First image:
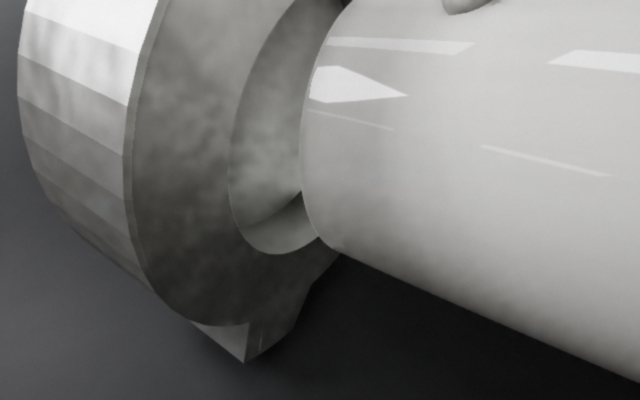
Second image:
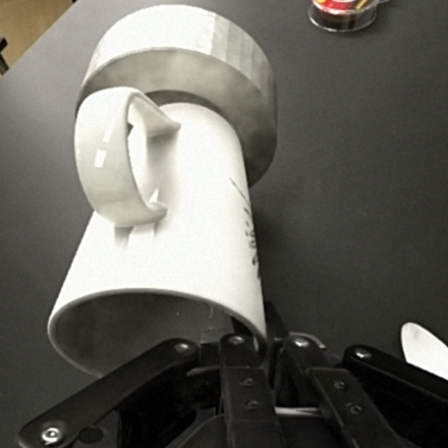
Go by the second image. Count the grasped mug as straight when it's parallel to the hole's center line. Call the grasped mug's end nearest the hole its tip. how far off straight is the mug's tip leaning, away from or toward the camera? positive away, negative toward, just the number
+11°
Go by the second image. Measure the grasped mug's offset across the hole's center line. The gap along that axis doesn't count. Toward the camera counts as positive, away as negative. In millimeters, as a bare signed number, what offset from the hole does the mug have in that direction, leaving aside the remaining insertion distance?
1.5
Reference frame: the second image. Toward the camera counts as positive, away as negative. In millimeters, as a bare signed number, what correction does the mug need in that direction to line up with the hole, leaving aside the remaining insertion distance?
-1.5
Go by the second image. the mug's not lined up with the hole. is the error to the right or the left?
to the right
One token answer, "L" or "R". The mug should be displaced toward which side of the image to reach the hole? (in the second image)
L
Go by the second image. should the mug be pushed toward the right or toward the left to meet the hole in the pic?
toward the left
